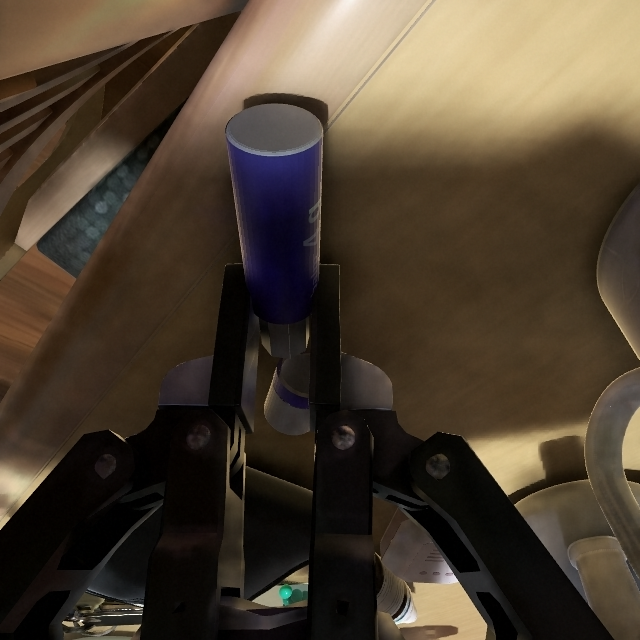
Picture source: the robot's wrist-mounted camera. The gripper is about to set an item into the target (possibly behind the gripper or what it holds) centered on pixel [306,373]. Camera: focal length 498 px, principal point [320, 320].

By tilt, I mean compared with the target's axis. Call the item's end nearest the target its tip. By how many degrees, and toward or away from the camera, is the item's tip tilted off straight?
11.0 degrees, away from the camera.
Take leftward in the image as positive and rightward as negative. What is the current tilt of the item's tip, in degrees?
-12.3°
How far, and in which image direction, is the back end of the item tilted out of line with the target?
12.3° to the left
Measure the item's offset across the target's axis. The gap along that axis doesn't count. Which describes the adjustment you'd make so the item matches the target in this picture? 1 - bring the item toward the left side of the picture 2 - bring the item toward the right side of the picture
2
